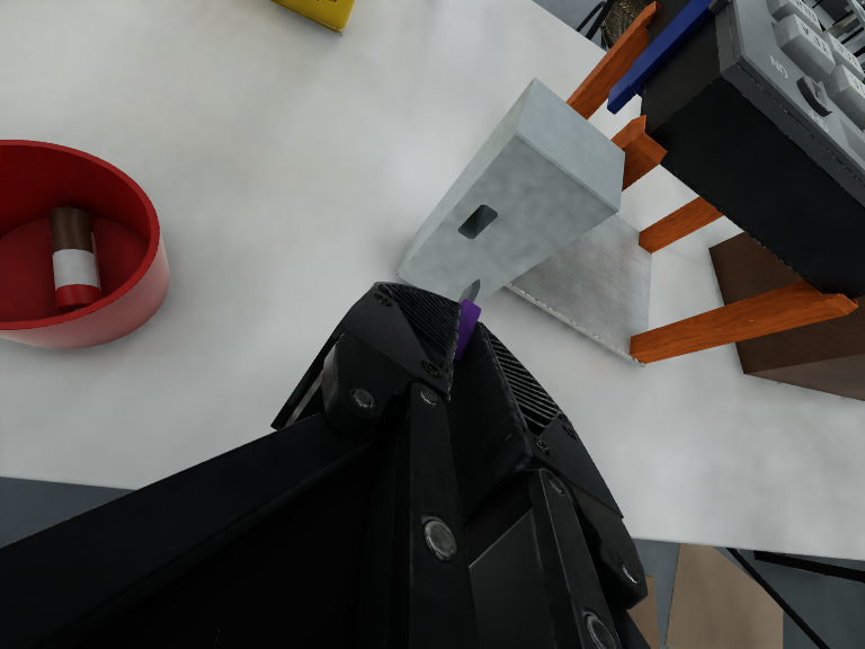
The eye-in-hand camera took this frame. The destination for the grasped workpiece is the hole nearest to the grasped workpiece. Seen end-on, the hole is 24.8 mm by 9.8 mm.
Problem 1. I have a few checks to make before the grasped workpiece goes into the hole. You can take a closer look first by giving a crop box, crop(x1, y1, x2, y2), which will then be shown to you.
crop(430, 140, 620, 330)
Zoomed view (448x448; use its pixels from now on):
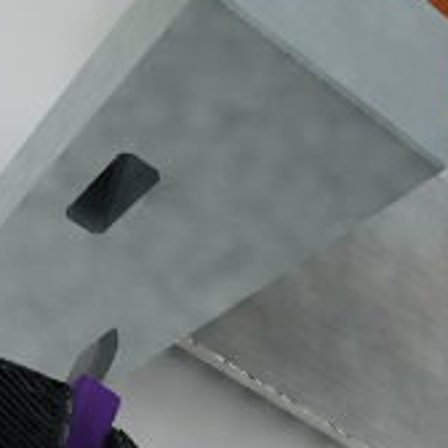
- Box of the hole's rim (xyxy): [61, 147, 164, 237]

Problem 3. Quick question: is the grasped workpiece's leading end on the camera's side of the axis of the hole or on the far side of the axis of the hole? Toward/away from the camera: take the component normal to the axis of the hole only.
Far side

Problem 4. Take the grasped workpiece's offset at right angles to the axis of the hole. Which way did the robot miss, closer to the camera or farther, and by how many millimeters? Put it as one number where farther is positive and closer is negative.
+2.3 mm

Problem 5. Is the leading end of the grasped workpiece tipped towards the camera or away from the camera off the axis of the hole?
Away

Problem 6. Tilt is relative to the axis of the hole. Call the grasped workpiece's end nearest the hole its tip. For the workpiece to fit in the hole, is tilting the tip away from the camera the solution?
No
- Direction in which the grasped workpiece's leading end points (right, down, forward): [0.39, -0.77, 0.50]
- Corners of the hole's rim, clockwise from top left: (124, 147), (164, 175), (98, 237), (61, 214)
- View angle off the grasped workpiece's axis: 51°
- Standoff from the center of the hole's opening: 32.8 mm

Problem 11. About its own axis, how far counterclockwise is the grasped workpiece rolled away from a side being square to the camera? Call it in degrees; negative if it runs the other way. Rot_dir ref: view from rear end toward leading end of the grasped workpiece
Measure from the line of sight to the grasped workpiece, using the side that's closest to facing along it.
-18
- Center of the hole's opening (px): (110, 195)
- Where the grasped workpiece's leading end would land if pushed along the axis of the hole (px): (144, 214)

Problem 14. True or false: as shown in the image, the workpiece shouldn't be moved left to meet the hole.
False

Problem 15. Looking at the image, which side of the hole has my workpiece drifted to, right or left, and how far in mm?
Right, 7.9 mm
